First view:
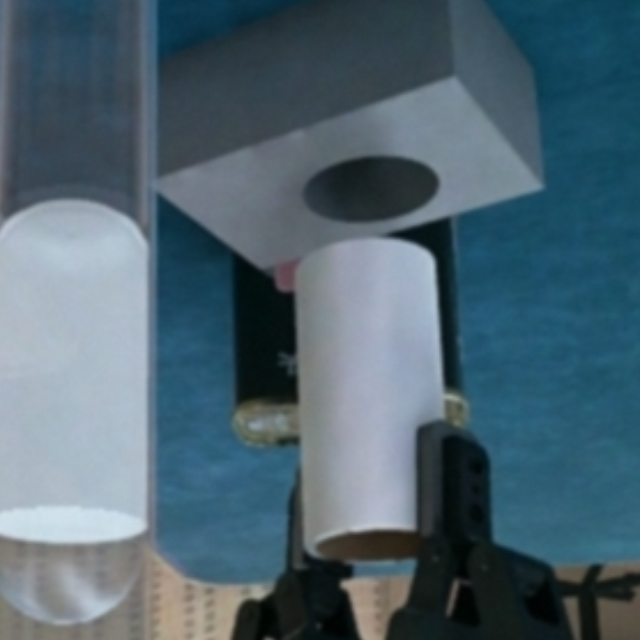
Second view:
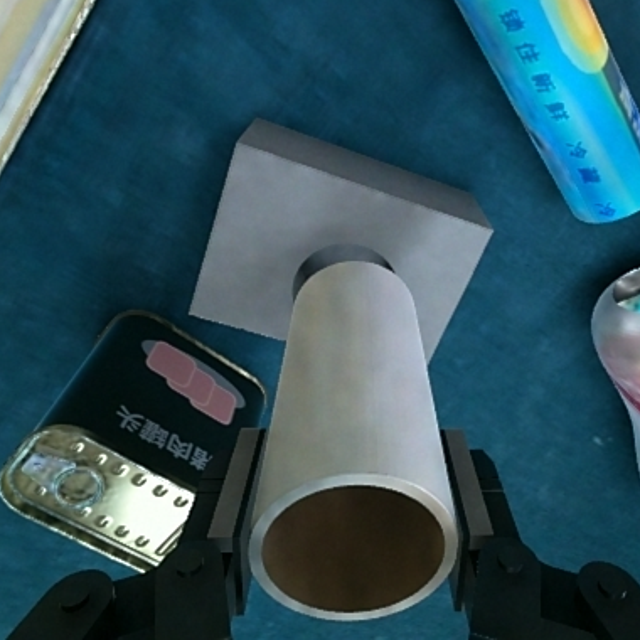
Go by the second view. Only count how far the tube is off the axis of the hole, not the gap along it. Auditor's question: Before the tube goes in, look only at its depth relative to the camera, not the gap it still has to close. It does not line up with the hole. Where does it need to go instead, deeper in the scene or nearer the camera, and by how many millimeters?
Deeper in the scene, 9 mm
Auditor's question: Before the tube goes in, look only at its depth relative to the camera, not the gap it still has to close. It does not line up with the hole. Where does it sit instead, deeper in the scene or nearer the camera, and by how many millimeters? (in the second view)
Nearer the camera, 9 mm
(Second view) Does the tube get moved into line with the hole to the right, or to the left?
left
